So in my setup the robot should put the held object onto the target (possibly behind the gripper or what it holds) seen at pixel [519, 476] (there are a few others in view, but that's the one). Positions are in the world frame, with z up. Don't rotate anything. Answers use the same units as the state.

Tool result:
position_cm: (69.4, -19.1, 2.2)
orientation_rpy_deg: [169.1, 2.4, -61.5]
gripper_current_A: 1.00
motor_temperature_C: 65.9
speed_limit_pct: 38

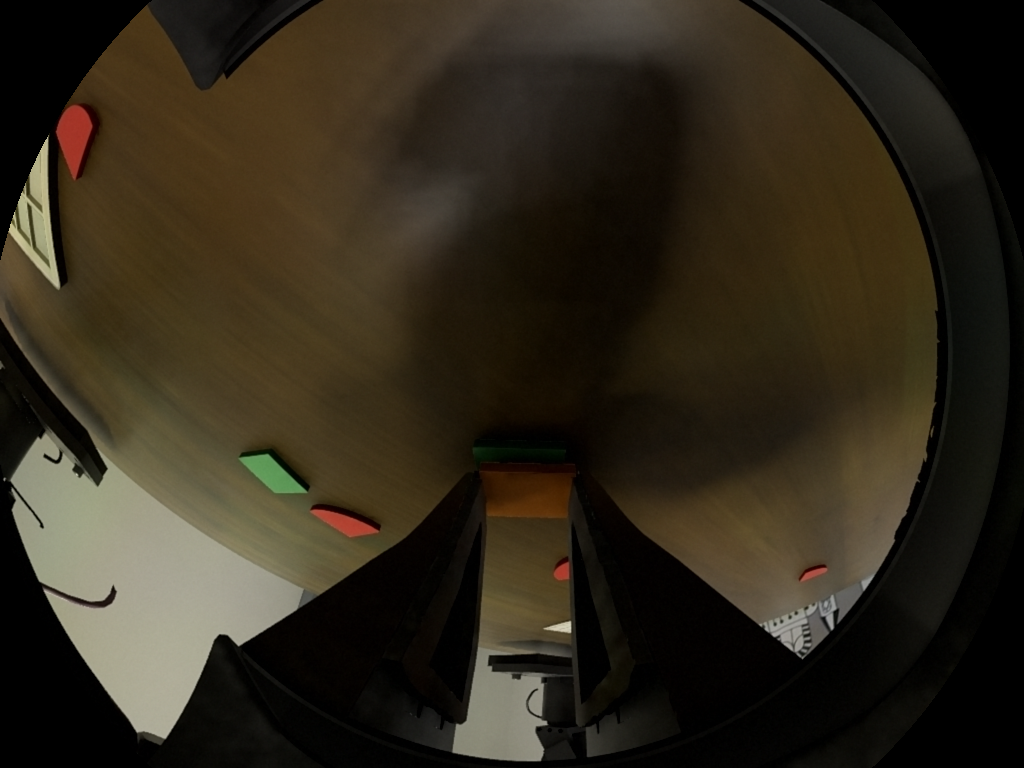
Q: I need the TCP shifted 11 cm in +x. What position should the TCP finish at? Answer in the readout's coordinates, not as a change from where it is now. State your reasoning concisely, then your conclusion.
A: Now at (69.4, -19.1, 2.2)
Move by (11.0, 0.0, 0.0)
x: 69.4 + 11.0 = 80.4
y: -19.1 + 0.0 = -19.1
z: 2.2 + 0.0 = 2.2
=> (80.4, -19.1, 2.2)

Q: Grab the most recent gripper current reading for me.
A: 1.00 A

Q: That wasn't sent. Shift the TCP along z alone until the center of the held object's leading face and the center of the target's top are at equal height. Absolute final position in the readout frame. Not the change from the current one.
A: (69.4, -19.1, 1.9)
